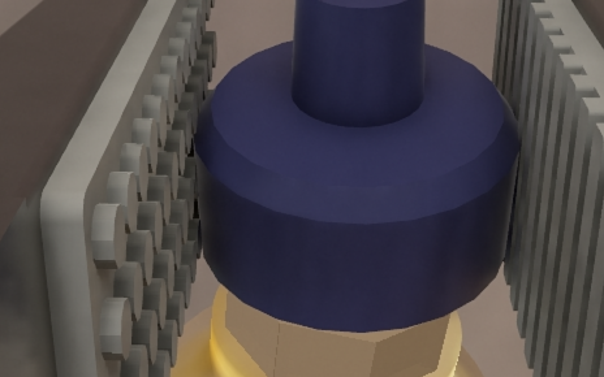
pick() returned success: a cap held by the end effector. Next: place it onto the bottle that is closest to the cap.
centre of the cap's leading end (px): [353, 230]
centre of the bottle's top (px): [348, 259]
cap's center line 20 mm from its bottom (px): [360, 4]
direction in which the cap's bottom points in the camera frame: [0.00, 0.75, 0.66]
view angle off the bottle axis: 51 degrees
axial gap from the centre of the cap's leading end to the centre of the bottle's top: 3.2 mm
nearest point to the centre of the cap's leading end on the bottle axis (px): [353, 229]
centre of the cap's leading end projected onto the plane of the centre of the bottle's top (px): [348, 260]
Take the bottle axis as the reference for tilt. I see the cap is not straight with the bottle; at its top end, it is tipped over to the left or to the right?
It is tipped to the left.
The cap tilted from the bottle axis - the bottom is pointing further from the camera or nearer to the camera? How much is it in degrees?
nearer, 1 degree
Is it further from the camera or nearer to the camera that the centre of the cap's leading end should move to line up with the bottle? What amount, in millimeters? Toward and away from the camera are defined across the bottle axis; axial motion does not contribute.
further, 0.1 mm
